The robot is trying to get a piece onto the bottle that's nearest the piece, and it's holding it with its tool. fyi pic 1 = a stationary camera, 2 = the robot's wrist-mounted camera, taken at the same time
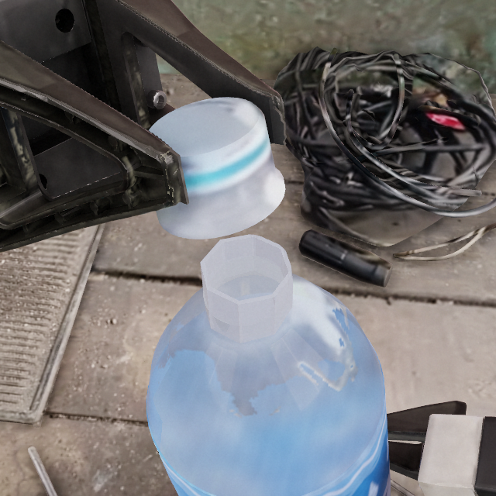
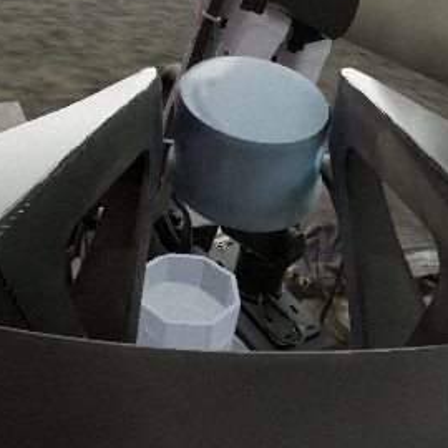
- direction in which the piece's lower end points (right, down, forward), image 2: [-0.20, 0.77, 0.60]

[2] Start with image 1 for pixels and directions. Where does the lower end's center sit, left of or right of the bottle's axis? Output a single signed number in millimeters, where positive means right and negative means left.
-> -6

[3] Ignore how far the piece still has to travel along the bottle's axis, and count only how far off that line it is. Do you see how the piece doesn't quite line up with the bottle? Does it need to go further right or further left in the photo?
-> It needs to go further right.

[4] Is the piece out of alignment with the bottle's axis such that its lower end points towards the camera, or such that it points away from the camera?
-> towards

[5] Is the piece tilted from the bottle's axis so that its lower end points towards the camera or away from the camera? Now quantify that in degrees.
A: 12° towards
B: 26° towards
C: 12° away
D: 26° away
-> A
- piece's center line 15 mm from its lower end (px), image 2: [256, 118]
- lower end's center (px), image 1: [220, 199]
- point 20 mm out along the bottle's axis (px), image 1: [244, 222]
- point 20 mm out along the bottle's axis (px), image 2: [198, 222]
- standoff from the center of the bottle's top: 35 mm

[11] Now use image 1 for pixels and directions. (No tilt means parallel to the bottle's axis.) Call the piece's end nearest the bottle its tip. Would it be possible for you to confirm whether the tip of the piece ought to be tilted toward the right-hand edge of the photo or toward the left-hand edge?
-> It ought to be tilted toward the left-hand edge.

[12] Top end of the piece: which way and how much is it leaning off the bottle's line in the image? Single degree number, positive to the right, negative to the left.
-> -10°
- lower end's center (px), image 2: [244, 173]
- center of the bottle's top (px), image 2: [188, 286]

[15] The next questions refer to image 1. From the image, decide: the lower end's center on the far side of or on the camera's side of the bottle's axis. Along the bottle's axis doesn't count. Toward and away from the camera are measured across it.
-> camera's side

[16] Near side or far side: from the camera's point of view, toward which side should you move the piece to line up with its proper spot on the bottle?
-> Far side
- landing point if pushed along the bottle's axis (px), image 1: [226, 283]
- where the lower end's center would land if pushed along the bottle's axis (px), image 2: [220, 292]
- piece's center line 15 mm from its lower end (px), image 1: [207, 150]
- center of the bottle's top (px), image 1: [245, 267]

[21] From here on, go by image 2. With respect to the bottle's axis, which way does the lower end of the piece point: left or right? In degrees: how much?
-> 0°

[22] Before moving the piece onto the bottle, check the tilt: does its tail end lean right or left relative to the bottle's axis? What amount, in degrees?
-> 0°
